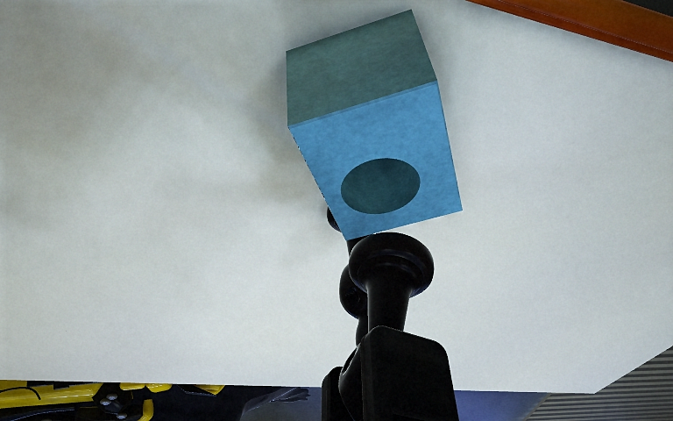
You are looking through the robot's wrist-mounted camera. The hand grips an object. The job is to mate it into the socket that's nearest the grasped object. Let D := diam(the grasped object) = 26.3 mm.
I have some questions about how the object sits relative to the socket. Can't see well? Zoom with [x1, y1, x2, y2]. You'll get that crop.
[270, 80, 560, 370]
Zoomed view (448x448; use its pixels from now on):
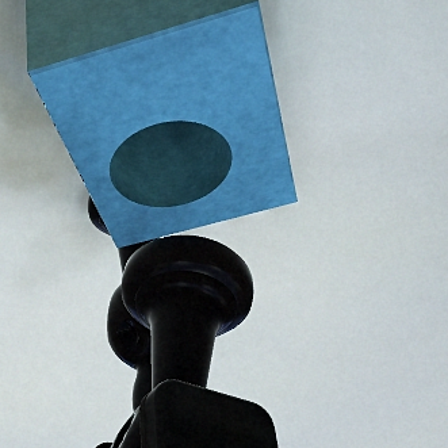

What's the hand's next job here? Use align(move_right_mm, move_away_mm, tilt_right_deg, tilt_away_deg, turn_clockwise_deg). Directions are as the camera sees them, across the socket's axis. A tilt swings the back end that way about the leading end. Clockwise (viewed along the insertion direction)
align(0.8, 0.4, 11, 9, 0)

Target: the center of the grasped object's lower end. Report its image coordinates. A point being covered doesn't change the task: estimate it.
[187, 278]

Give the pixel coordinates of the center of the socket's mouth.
[170, 166]

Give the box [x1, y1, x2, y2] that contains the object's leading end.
[124, 232, 253, 319]

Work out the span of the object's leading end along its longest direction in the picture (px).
129

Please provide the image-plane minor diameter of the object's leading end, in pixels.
87

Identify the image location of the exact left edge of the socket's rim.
[110, 178]

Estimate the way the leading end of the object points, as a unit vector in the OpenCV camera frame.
[0.14, -0.67, 0.73]

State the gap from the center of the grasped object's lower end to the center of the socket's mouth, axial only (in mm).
31.6

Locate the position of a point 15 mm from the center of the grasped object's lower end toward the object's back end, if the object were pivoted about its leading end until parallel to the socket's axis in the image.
[199, 342]

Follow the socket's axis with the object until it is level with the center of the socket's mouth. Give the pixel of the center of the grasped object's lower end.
[166, 166]
